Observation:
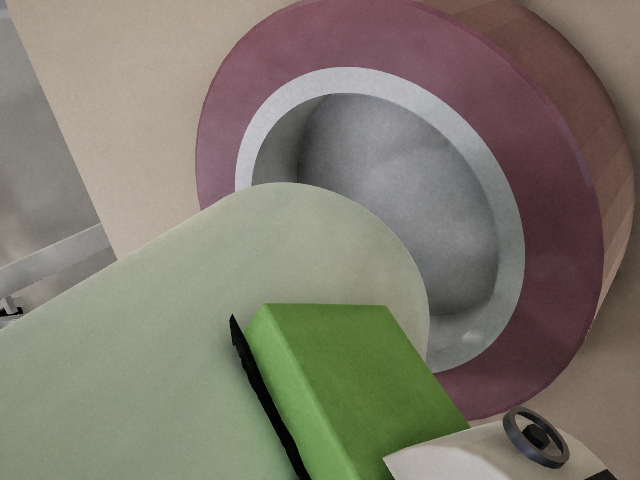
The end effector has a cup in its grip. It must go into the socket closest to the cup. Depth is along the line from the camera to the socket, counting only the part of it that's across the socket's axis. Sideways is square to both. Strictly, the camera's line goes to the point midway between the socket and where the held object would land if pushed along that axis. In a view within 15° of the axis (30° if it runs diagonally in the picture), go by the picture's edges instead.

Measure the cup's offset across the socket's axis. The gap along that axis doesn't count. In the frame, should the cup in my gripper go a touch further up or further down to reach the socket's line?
up
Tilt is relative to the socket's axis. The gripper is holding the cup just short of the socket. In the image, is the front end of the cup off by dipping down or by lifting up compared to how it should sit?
up
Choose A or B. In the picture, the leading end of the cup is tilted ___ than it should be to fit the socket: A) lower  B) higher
B
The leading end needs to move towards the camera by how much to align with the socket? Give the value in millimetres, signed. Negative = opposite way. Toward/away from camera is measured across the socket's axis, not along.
14.5
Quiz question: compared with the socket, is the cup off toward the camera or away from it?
Away from it
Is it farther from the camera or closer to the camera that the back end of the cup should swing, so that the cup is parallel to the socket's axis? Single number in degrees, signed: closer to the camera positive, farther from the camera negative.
-15
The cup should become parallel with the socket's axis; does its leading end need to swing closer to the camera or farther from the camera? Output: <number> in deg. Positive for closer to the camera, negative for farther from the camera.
15
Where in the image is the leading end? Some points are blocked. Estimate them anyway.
[300, 303]
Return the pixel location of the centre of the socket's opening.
[360, 233]
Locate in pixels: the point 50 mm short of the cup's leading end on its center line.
[215, 433]
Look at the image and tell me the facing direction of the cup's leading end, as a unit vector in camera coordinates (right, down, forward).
[0.28, -0.39, 0.88]
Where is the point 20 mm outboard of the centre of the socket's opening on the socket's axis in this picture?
[317, 266]
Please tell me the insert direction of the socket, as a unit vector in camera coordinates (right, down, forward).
[0.55, -0.40, 0.73]
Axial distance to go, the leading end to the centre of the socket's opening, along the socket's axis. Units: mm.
18.6 mm
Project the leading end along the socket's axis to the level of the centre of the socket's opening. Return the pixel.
[339, 271]
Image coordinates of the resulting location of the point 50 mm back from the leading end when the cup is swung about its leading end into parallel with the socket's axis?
[152, 424]
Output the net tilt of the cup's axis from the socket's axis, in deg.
18 deg
